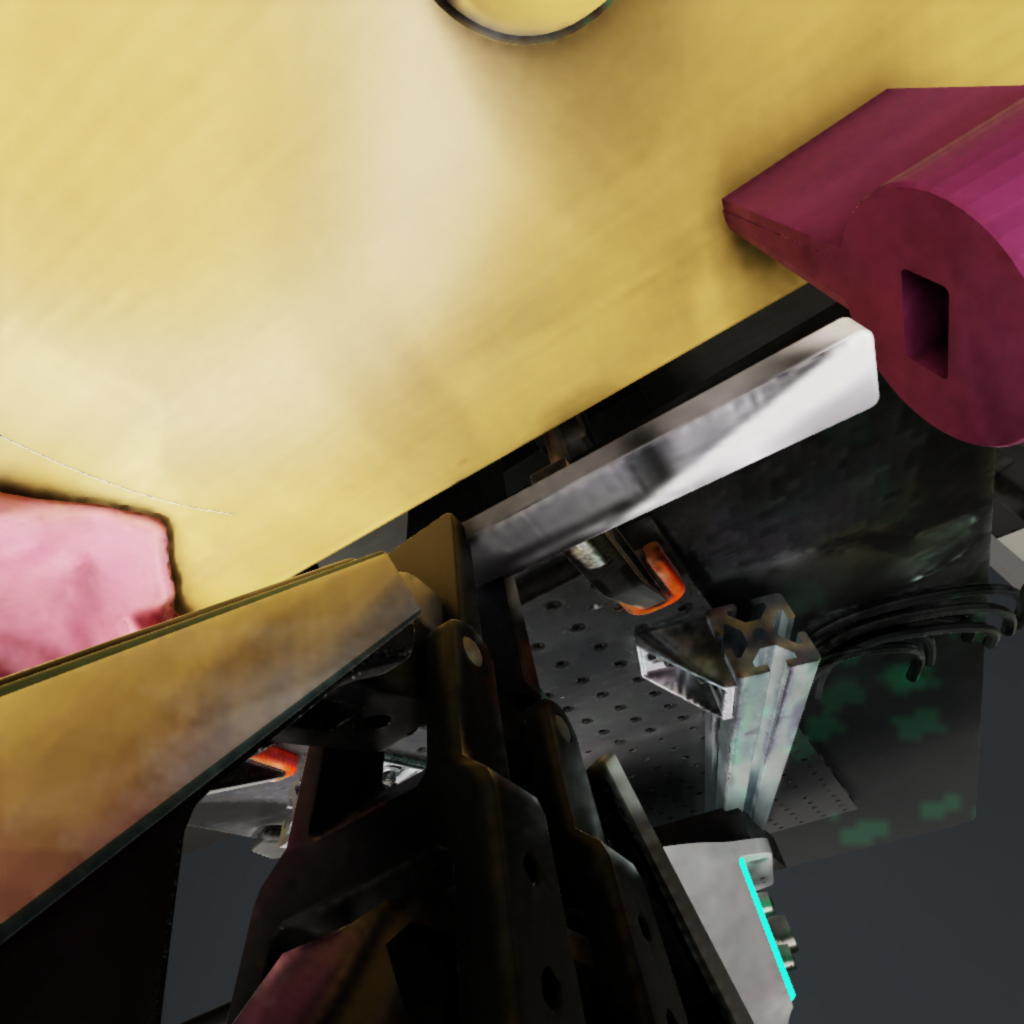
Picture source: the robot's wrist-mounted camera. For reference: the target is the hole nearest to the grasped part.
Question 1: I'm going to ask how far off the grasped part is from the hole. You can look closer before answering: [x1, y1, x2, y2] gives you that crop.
[474, 70, 1024, 620]
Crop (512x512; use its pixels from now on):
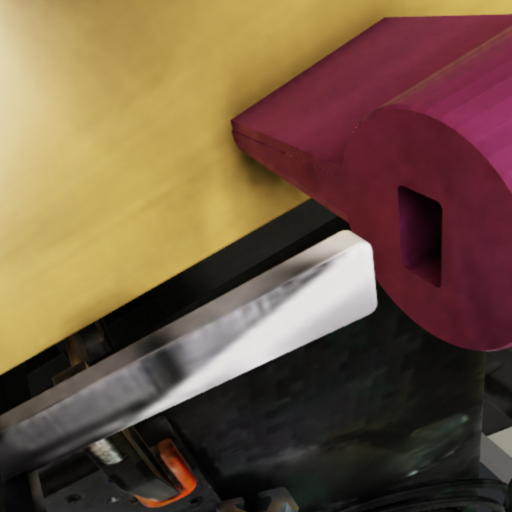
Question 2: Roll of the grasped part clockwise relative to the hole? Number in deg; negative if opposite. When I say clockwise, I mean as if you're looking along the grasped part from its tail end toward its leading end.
-5
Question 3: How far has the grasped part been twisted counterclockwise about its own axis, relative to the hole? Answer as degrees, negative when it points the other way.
5
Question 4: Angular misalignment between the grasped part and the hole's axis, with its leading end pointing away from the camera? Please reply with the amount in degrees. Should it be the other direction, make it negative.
-3
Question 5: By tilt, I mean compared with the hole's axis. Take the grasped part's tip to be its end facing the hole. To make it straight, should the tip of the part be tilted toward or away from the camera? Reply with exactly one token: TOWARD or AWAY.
AWAY
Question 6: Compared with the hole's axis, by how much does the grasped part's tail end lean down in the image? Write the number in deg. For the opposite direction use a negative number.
-1
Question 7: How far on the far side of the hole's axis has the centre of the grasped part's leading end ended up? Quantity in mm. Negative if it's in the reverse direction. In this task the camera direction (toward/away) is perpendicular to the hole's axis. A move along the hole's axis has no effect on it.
-2.1
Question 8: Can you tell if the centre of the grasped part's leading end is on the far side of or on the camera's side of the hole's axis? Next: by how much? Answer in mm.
camera's side, 2.1 mm
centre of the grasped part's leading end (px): (367, 266)
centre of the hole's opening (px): (419, 237)
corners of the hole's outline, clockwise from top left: (397, 183), (442, 203), (440, 290), (401, 265)
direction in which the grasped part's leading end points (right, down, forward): [0.83, -0.43, -0.35]
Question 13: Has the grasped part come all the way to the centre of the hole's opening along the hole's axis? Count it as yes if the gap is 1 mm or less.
no
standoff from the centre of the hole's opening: 10.1 mm
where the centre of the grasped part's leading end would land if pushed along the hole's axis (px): (426, 235)
